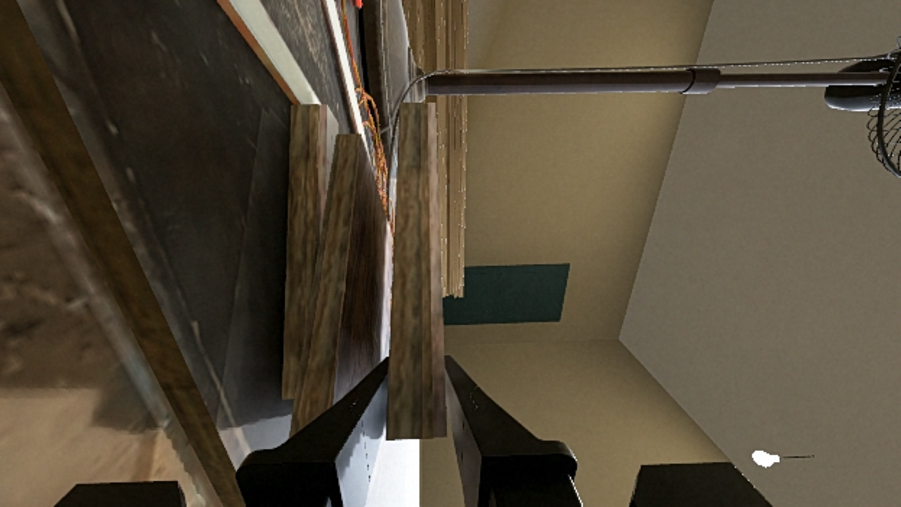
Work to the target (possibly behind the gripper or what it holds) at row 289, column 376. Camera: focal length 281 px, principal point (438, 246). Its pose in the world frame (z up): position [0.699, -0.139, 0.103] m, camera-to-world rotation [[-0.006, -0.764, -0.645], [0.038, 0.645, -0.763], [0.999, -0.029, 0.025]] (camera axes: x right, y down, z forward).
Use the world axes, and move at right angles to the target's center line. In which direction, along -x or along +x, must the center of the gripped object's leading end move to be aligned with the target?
-x
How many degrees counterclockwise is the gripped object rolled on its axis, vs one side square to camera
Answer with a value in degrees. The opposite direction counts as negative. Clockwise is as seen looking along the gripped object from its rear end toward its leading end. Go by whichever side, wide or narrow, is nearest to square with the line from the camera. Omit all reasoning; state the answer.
-19
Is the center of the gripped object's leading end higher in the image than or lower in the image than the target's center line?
higher
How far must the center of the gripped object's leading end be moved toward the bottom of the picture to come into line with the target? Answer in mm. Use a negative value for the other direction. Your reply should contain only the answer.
11
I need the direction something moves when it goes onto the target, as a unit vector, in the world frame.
[0.00, 0.00, -1.00]
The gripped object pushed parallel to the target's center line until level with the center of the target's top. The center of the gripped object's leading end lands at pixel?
(370, 278)
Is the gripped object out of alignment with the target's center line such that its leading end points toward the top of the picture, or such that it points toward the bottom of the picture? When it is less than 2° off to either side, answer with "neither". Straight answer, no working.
neither
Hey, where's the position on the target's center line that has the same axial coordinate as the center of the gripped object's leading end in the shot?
(409, 288)
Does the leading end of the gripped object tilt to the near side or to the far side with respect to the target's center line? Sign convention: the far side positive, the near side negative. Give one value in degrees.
-1
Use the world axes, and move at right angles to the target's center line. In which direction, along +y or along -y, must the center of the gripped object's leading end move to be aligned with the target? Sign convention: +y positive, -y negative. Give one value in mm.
-10
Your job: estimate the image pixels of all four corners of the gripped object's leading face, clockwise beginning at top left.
(399, 101), (413, 225), (411, 403), (385, 440)
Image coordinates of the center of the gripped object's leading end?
(406, 277)
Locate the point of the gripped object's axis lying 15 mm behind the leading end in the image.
(423, 276)
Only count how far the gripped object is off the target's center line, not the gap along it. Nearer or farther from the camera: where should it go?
farther
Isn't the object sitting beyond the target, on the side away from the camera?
No
